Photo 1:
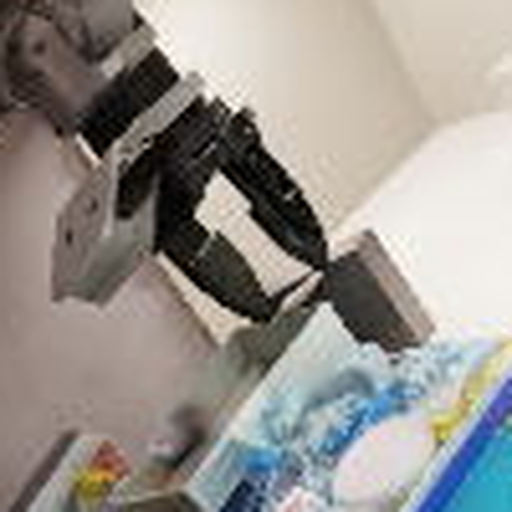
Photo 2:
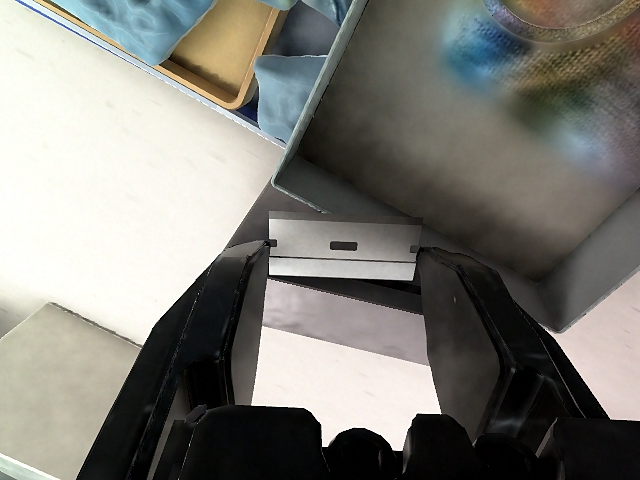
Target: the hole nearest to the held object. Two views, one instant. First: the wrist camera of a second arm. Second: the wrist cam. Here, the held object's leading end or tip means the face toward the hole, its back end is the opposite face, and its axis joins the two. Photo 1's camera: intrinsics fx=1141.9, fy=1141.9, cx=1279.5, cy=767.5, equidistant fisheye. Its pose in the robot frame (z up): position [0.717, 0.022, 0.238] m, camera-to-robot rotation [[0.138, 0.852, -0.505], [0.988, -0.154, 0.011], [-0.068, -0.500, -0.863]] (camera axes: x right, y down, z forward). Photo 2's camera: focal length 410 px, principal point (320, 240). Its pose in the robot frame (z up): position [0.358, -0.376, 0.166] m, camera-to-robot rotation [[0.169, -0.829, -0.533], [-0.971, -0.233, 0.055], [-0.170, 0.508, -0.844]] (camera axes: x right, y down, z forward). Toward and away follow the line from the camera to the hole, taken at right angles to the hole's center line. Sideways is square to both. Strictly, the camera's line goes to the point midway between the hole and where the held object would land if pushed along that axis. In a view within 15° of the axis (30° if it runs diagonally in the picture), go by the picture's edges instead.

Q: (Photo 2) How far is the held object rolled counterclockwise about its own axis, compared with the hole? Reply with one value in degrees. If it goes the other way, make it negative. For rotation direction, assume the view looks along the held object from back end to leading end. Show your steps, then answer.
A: Across its leading end, its midline runs from (269, 274) to (411, 280)
Matched to the hole, that would run from (271, 268) to (413, 286)
So it's rolled about 8° counterclockwise
So: +8
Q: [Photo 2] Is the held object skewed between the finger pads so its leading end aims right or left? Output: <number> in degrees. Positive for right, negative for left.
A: +1
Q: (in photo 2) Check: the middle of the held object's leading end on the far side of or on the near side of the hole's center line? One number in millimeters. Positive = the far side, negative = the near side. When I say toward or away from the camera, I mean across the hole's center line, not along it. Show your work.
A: Photo 2: leading end at (340, 277), hole at (394, 284)
Photo 1: leading end at (305, 283), hole at (294, 301)
Let g be the gap along the axis, d the offset away from photo 2's camera, and s the offset to the right in photo 2
s ≈ -14.8 mm
In photo 2 it looks -3.0 mm out along the axis: 0.81 g + 0.58 d + 0.04 s = -3.0
In photo 1 it looks -0.7 mm across the axis (right is positive): 0.88 d - 0.47 s = -0.7
Solving: g = 3.3 mm, d = -8.7 mm
So: -8.7
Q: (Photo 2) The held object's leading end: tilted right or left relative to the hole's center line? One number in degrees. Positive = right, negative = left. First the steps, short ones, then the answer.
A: Leading end at (340, 277)
10 mm back along its center line: (343, 246)
If it were straight, that would be at (348, 247)
The difference has a component of 4.9 px left
At about 3.84 px/mm, that's 4.9 / 3.84 = 1.3 mm
Its back end leans asin(1.3 / 10) = 7° that way, so its leading end points right
So: +7
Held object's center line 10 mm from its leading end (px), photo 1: (298, 295)
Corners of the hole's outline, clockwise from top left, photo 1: (265, 313), (320, 282), (324, 289), (269, 320)
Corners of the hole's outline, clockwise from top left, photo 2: (324, 264), (465, 296), (467, 306), (322, 272)
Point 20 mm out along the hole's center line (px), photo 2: (414, 226)
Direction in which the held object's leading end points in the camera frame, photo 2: [-0.05, 0.86, 0.51]
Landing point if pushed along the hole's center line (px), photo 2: (338, 286)
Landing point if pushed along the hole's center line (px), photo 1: (307, 279)
